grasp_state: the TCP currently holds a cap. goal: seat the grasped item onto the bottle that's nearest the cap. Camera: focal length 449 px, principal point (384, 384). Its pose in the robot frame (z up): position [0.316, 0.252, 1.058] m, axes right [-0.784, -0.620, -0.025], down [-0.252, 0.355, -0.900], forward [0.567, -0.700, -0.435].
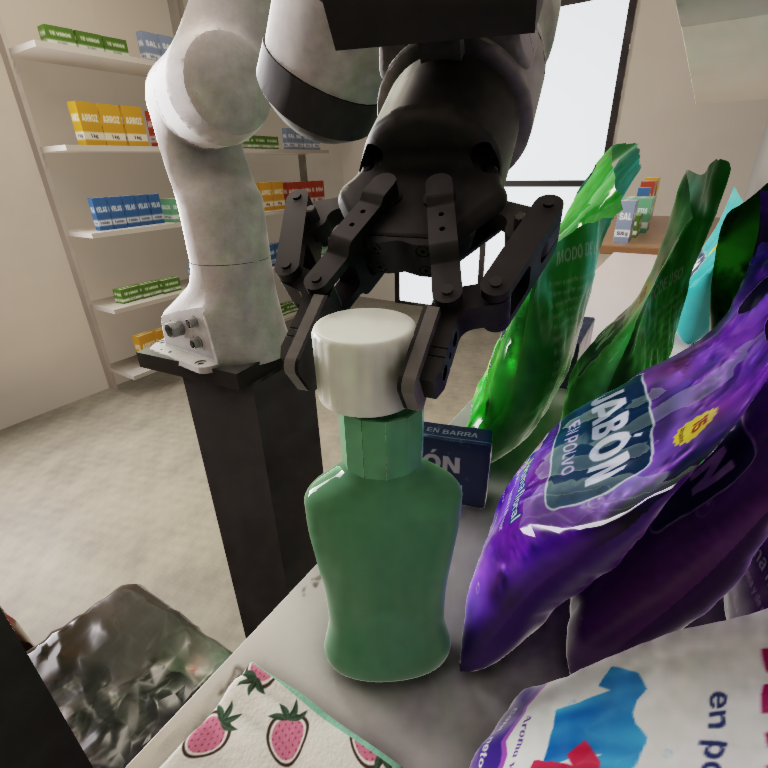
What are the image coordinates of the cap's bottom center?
(368, 392)

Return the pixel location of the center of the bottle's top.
(381, 400)

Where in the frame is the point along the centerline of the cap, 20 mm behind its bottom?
(365, 350)

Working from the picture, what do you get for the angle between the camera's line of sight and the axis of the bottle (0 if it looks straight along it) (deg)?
62.1

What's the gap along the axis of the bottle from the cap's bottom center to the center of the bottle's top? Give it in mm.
3.2 mm

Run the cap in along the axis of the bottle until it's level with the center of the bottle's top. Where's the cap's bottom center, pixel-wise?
(368, 398)

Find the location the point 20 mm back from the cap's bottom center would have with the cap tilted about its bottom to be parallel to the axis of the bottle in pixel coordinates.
(366, 349)

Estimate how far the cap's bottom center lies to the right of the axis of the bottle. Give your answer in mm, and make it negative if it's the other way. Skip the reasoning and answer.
-5.6

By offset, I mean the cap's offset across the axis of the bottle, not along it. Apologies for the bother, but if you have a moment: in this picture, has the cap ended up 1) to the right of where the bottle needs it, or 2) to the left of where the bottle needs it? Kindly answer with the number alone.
2

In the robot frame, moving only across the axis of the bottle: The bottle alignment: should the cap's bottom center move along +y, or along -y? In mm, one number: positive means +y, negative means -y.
-2.0

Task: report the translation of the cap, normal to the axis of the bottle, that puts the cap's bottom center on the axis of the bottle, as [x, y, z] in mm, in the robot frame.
[-5.7, -2.0, 0.0]

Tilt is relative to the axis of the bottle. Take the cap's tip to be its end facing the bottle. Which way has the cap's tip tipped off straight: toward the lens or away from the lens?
Away from the lens, by 3.8°.

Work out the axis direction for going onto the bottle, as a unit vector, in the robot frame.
[0.00, 0.00, -1.00]

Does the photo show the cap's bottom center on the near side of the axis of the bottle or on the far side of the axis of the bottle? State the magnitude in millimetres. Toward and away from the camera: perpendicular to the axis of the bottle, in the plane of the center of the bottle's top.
2.2 mm to the far side
